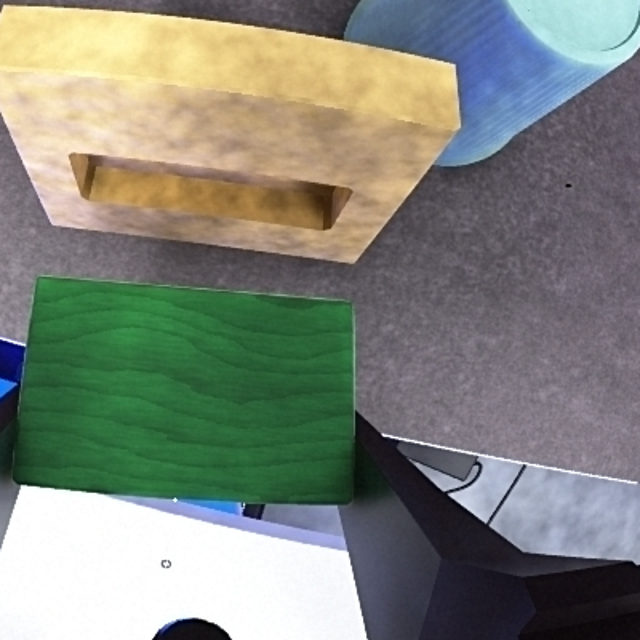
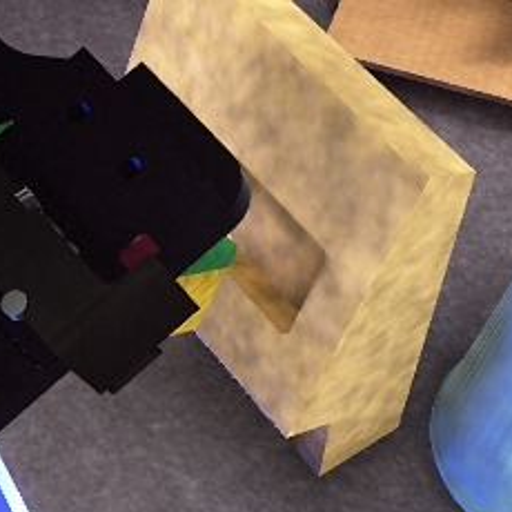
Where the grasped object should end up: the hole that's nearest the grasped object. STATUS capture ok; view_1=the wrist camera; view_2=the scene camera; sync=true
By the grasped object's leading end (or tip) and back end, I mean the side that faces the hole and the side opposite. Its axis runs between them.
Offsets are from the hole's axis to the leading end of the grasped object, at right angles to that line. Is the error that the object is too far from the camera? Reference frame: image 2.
No
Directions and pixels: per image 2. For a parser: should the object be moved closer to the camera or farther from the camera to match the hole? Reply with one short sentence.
It should be moved farther from the camera.
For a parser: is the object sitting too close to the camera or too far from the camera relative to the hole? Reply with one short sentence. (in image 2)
It is too close to the camera.
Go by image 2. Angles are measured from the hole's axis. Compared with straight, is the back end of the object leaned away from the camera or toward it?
Toward the camera
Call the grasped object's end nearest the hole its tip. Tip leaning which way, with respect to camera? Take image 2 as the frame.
Away from the camera.
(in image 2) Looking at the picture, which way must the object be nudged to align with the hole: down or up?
Down
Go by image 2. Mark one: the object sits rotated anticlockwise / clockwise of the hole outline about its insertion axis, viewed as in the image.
clockwise
